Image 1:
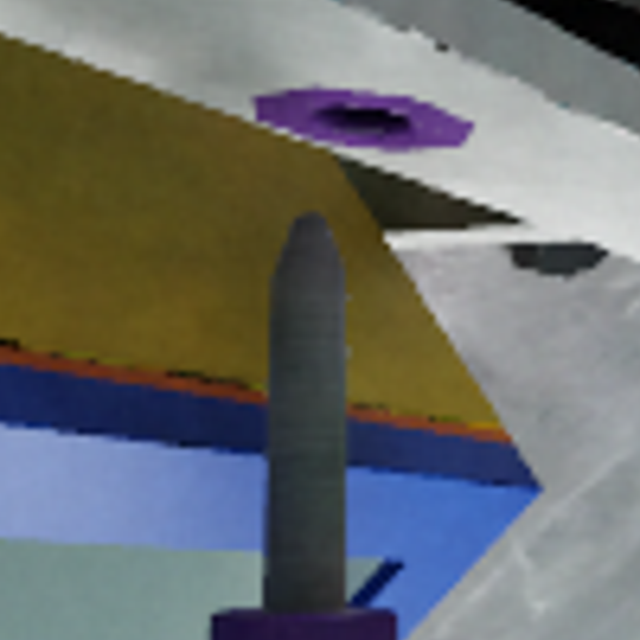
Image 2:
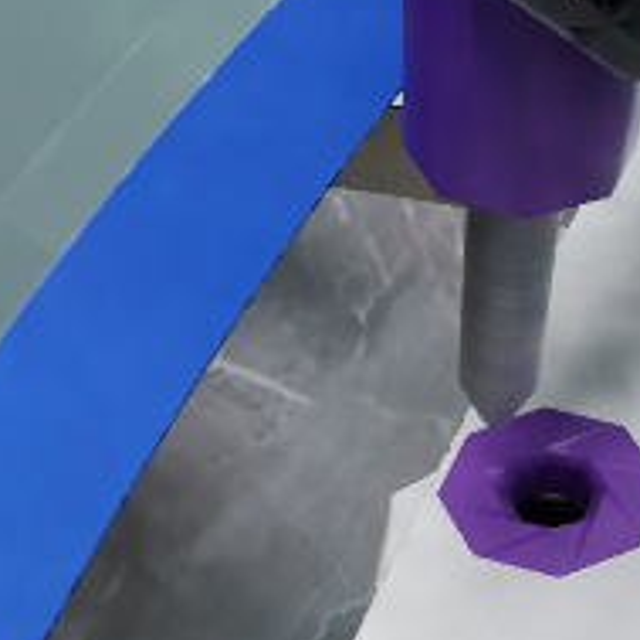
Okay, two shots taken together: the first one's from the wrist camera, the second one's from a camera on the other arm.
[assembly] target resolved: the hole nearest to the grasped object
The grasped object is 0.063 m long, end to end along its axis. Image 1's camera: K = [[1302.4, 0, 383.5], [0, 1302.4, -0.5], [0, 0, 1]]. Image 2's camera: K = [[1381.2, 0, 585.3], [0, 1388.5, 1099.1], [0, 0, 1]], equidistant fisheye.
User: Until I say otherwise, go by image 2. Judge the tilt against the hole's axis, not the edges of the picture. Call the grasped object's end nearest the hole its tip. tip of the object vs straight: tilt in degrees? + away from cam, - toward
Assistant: +5°

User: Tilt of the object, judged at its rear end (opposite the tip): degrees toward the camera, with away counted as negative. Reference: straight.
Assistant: 5°

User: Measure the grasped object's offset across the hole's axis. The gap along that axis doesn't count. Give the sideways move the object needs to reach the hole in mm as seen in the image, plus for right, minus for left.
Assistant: +4.3 mm

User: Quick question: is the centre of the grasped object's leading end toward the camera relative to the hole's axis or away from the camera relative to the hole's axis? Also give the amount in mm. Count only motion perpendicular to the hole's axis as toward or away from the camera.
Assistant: away, 1.6 mm
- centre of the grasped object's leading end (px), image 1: (310, 215)
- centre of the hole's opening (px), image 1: (362, 121)
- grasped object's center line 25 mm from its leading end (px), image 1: (305, 561)
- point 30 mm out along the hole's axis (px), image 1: (313, 532)
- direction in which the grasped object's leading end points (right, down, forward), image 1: [-0.01, -0.93, 0.37]
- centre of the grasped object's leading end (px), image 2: (495, 415)
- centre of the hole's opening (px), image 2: (551, 488)
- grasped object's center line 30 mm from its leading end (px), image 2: (521, 124)
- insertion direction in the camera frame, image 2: [-0.02, 0.25, 0.97]
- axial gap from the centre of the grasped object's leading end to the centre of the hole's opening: 7.2 mm
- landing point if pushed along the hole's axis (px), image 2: (498, 474)
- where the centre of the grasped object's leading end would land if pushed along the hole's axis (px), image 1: (321, 127)

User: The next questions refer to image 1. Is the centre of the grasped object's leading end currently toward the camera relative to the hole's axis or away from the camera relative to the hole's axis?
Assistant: away

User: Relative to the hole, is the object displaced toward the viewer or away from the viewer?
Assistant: Away from the viewer
